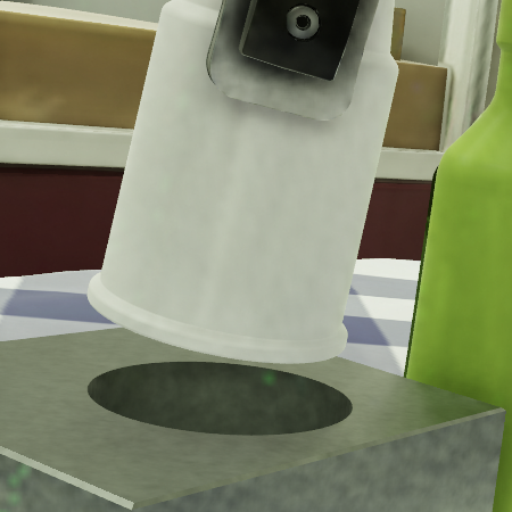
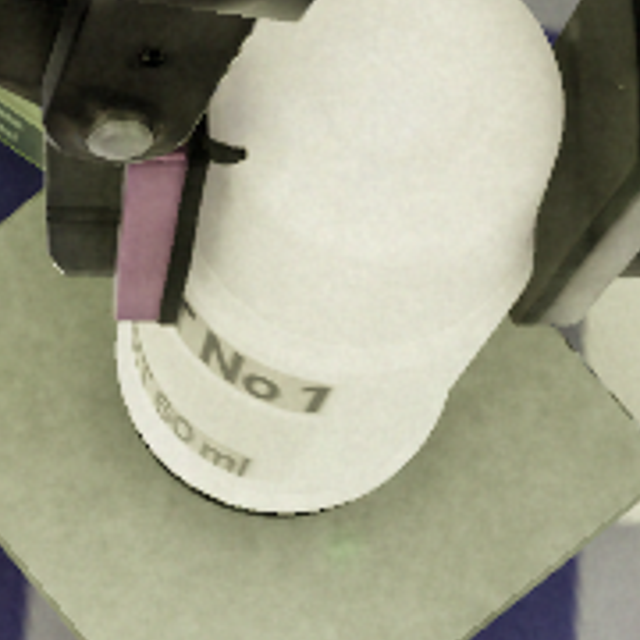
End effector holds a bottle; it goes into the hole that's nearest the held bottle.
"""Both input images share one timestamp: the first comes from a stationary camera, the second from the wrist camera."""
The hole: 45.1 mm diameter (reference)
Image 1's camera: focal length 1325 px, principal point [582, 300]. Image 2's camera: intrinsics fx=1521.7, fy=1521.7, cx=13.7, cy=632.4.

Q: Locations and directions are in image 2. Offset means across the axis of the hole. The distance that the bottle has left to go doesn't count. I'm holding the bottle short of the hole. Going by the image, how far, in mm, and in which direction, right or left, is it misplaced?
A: 0.8 mm, left

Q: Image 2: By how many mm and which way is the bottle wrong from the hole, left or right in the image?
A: 0.8 mm left

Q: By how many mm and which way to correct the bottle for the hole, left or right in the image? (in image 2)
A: 0.8 mm right

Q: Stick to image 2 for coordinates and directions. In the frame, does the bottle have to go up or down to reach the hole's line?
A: It has to go up in the frame.

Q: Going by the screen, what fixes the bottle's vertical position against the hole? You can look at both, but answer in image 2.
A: Bring it higher

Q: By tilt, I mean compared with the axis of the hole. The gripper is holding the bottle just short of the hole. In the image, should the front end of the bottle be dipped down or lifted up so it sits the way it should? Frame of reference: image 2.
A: up

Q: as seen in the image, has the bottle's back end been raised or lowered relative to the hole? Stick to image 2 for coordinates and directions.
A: it's been raised.

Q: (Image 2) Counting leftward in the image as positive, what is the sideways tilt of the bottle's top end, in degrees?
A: -3°

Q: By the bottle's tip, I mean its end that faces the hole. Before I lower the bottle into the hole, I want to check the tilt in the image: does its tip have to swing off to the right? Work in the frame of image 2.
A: Yes
